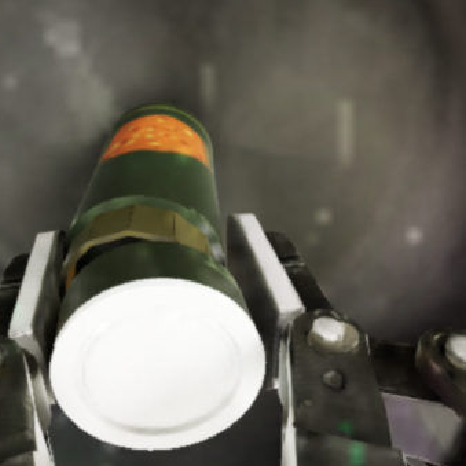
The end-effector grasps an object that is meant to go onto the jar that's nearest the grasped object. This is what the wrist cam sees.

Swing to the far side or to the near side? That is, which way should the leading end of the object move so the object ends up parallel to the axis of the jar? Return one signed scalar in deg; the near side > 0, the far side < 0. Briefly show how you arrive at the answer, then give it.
Leading end at (152, 323)
10 mm back along its center line: (156, 356)
If it were straight, that would be at (148, 359)
The difference has a component of 3.7 px to the near side
At about 3.71 px/mm, that's 3.7 / 3.71 = 1.0 mm
Its back end leans asin(1.0 / 10) = 6° that way, so its leading end points to the far side
Answer: 6
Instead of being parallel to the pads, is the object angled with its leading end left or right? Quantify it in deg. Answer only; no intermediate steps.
1° left
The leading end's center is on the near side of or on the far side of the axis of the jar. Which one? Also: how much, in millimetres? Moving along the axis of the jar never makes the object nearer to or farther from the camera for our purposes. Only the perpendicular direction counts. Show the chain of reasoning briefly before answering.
Leading end at (152, 323), jar at (137, 300)
Gap along the axis ≈ 4.3 mm
Pushed straight on, it lands at (154, 309)
Its miss has a component of 6.4 px to the far side
Scale that way ≈ 3.48 px/mm
Offset = 6.4 / 3.48 = 1.8 mm
Answer: 1.8 mm to the far side
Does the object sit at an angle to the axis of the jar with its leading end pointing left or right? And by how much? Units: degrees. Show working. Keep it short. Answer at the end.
Leading end at (152, 323)
10 mm back along its center line: (156, 356)
If it were straight, that would be at (148, 359)
The difference has a component of 6.9 px right
At about 5.17 px/mm, that's 6.9 / 5.17 = 1.3 mm
Its back end leans asin(1.3 / 10) = 7° that way, so its leading end points left
Answer: 7° left
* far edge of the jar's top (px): (130, 358)
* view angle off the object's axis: 39°
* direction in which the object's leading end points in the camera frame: [-0.03, -0.37, 0.93]
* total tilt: 10°
